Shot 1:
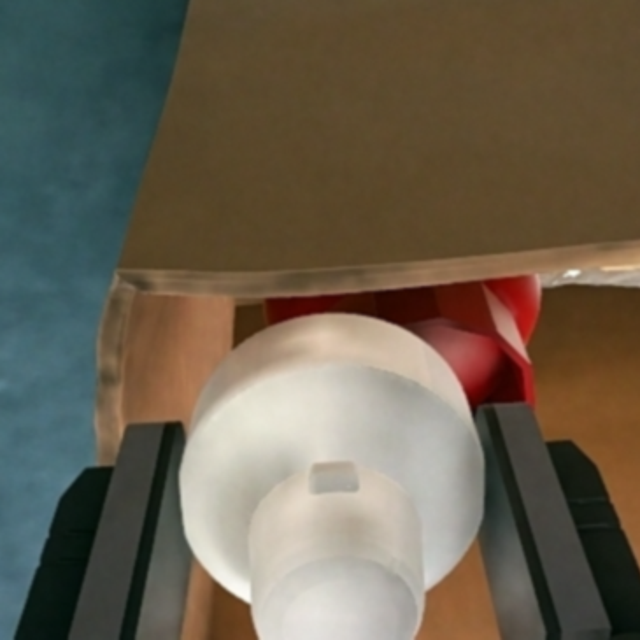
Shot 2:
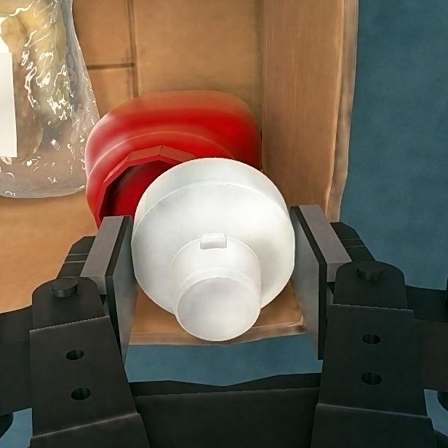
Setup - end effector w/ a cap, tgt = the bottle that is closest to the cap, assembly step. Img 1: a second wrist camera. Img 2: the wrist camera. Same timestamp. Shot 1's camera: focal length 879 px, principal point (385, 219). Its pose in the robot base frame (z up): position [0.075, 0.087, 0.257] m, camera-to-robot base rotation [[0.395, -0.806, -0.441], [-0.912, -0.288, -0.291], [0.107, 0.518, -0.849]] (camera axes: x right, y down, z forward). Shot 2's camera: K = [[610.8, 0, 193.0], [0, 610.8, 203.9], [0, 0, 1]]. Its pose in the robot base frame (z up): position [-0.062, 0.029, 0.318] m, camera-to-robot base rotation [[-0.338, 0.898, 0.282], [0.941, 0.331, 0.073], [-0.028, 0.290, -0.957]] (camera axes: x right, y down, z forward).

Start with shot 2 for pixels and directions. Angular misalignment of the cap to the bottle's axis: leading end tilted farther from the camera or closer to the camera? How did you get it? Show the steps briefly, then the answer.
Leading end at (211, 227)
30 mm back along its center line: (216, 294)
If it were straight, that would be at (211, 271)
The difference has a component of 23.8 px farther from the camera
At about 4.11 px/mm, that's 23.8 / 4.11 = 5.8 mm
Its tail end leans asin(5.8 / 30) = 11° that way, so its leading end points closer to the camera
Answer: Closer
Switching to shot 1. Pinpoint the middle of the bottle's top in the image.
(425, 408)
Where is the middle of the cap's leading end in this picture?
(332, 437)
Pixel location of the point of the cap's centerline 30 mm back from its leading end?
(338, 584)
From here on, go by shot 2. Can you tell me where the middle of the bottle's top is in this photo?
(157, 217)
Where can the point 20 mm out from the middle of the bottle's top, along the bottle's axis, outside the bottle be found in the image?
(150, 242)
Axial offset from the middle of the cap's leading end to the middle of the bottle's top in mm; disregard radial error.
6.2 mm
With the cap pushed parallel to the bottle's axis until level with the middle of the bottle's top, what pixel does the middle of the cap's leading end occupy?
(211, 220)
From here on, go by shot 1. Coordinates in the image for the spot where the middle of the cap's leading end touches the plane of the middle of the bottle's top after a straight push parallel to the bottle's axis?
(330, 408)
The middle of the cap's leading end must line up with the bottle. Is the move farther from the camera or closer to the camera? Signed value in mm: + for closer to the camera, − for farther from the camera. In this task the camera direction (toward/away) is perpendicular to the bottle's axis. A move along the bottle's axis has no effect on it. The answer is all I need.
-3.0
